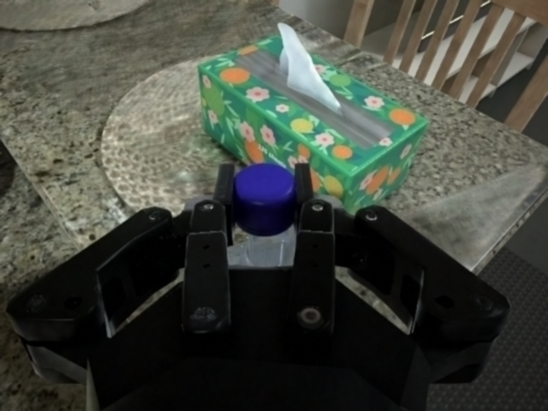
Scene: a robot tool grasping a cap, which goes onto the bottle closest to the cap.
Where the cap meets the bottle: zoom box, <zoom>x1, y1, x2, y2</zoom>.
<zoom>200, 130, 330, 260</zoom>
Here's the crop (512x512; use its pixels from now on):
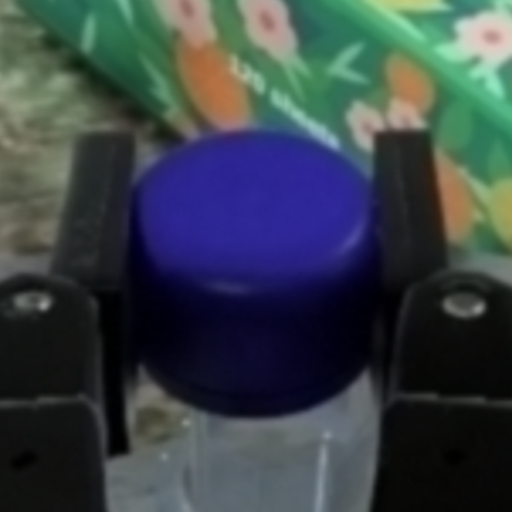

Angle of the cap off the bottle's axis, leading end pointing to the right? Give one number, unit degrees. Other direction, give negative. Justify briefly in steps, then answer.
Leading end at [255, 327]
20 mm back along its center line: [251, 201]
If it were straight, that would be at [261, 211]
The difference has a component of 9.8 px to the left
At about 9.18 px/mm, that's 9.8 / 9.18 = 1.1 mm
Its top leans asin(1.1 / 20) = 3° that way, so its leading end points to the right
Answer: 3

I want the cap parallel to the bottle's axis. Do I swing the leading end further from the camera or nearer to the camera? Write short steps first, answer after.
Leading end at [255, 327]
20 mm back along its center line: [251, 201]
If it were straight, that would be at [261, 211]
The difference has a component of 10.5 px further from the camera
At about 6.59 px/mm, that's 10.5 / 6.59 = 1.6 mm
Its top leans asin(1.6 / 20) = 5° that way, so its leading end points nearer to the camera
Answer: Further

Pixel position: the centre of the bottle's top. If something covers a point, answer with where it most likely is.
[282, 401]

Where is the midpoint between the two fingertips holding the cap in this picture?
[255, 206]

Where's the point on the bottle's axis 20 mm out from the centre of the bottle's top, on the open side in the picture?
[290, 297]

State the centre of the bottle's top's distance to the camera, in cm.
19.4 cm

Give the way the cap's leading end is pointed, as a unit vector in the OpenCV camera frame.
[0.01, 0.71, 0.70]

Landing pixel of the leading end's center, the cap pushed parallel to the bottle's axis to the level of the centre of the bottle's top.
[252, 392]

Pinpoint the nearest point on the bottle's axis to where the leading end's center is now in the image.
[287, 338]
